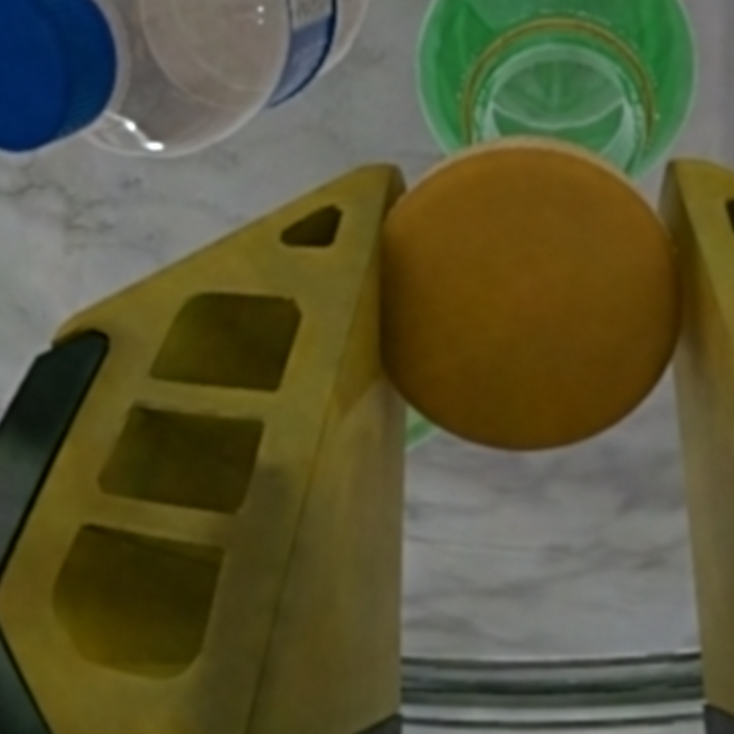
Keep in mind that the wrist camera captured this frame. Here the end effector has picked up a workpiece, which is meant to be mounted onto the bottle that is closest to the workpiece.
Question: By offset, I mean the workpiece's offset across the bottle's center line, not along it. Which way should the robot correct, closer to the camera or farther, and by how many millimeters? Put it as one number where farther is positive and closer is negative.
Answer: -6 mm
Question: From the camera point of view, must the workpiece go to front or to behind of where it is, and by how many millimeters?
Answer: To front, 6 mm
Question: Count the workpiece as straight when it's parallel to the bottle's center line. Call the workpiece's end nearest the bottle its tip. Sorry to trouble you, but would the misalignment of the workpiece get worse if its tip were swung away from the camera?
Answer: Yes
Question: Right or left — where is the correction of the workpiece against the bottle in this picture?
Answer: Right
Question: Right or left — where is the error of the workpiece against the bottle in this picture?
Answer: Left
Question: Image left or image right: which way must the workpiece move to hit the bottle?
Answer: Image right
